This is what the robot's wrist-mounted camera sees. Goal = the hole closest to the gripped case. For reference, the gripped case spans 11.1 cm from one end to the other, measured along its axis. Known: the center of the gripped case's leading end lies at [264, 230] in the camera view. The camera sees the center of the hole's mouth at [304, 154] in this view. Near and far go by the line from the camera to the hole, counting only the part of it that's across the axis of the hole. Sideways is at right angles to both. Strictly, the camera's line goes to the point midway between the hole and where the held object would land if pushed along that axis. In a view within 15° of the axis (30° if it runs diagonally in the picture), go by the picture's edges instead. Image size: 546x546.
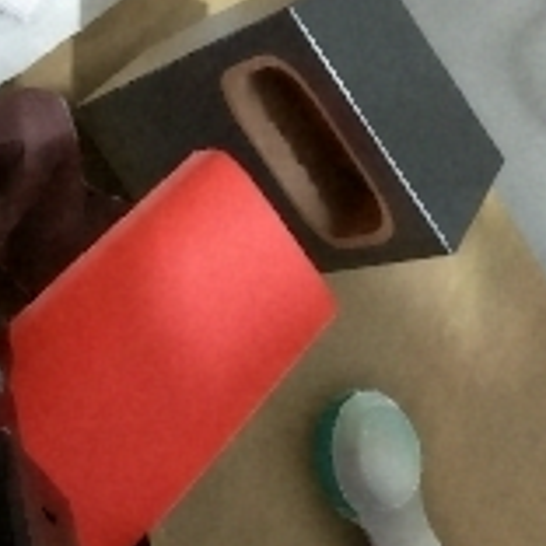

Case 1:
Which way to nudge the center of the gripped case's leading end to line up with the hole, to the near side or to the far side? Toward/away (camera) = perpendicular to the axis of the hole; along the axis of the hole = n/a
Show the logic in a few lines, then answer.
Leading end at [264, 230], hole at [304, 154]
Gap along the axis ≈ 19.9 mm
Pushed straight in, it lands at [311, 171]
Its miss has a component of 8.5 px to the far side
Scale that way ≈ 3.01 px/mm
Offset = 8.5 / 3.01 = 2.8 mm
Answer: Near side
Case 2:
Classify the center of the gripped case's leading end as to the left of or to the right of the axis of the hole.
Right
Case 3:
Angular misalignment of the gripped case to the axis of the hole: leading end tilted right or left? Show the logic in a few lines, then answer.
Leading end at [264, 230]
50 mm back along its center line: [71, 432]
If it were straight, that would be at [100, 436]
The difference has a component of 25.4 px left
At about 6.28 px/mm, that's 25.4 / 6.28 = 4.0 mm
Its tail end leans asin(4.0 / 50) = 5° that way, so its leading end points right
Answer: Right
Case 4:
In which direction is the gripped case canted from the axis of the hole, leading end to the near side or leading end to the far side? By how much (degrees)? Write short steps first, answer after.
If it were straight, the gripped case would be seen about 54° from end-on
It's seen about 70° from end-on
Its tail end leans 70 - 54 = 16° to the far side, so its leading end points to the near side
Answer: 16° to the near side
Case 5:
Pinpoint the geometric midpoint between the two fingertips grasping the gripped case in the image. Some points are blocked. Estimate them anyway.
[28, 453]
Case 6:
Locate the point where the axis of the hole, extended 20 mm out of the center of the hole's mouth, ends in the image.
[256, 213]
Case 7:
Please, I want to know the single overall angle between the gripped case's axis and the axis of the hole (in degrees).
16
